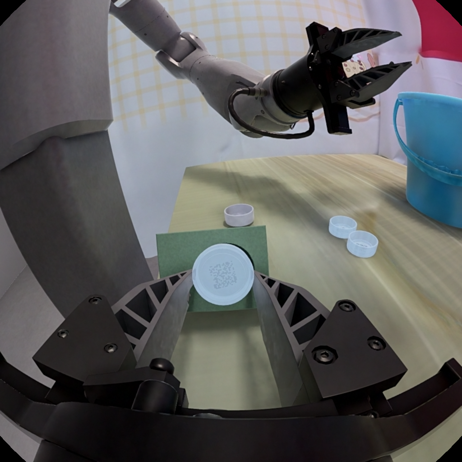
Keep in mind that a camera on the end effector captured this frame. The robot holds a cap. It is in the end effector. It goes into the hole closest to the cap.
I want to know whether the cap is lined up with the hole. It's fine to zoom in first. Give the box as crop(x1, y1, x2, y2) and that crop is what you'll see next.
crop(160, 210, 270, 320)
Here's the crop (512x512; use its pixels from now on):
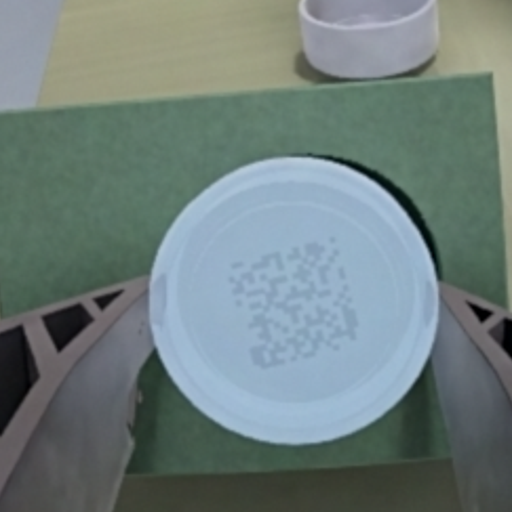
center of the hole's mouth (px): [311, 285]
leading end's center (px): [295, 290]
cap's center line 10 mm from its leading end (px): [293, 305]
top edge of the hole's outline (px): [310, 154]
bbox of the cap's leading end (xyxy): [163, 158, 428, 416]
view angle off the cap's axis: 10°
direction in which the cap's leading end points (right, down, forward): [-0.01, 0.02, 1.00]
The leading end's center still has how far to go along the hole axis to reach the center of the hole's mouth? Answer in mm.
Hard to tell from nearly end-on: probably 0 to 10 mm. A side view would help.
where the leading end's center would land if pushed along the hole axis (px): [296, 285]
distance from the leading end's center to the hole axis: 1.8 mm
